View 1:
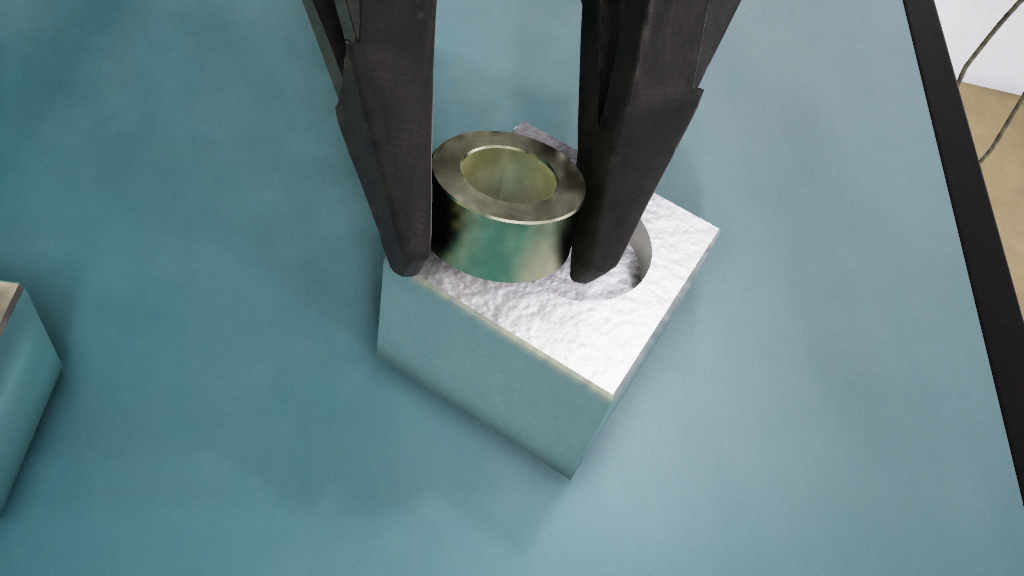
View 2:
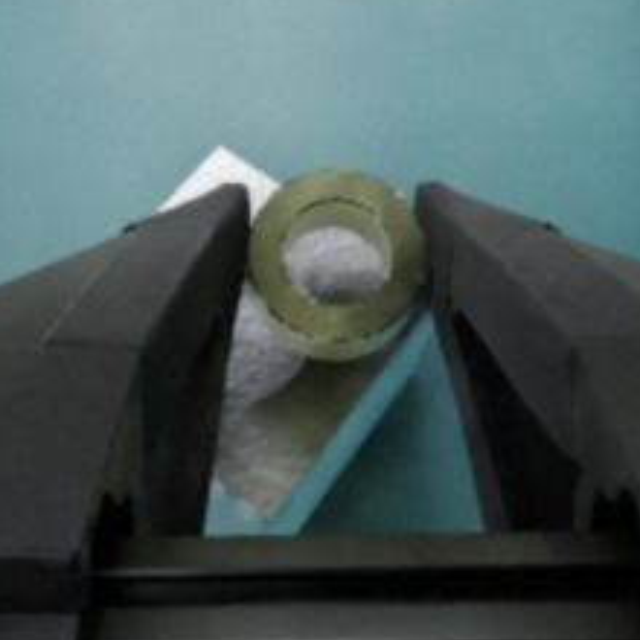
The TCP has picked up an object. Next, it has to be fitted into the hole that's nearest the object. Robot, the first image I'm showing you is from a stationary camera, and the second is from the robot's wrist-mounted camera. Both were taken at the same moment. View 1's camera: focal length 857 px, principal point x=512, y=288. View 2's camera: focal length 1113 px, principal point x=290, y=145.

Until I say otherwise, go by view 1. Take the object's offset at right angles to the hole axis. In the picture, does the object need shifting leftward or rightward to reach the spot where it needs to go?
It needs shifting rightward.
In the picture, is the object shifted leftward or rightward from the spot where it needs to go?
It's shifted leftward.
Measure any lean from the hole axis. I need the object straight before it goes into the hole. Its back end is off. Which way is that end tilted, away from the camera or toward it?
Away from the camera.
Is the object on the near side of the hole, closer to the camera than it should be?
Yes
